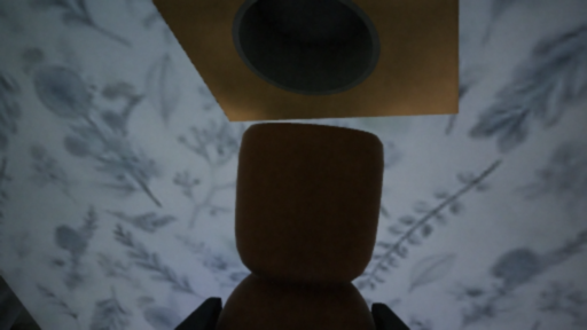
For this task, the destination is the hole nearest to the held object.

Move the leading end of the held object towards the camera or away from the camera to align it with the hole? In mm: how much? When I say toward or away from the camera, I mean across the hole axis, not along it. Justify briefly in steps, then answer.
Leading end at [313, 132], hole at [304, 47]
Gap along the axis ≈ 23.6 mm
Pushed straight in, it lands at [328, 55]
Its miss has a component of 3.0 px away from the camera
Scale that way ≈ 2.91 px/mm
Offset = 3.0 / 2.91 = 1.0 mm
Answer: towards, 1.0 mm

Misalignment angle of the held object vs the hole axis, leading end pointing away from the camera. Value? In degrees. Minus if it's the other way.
-28
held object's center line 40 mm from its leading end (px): [298, 313]
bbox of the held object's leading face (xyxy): [245, 121, 382, 140]
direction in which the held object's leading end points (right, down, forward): [0.08, -1.00, 0.04]
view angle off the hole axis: 46°
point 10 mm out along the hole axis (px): [297, 77]
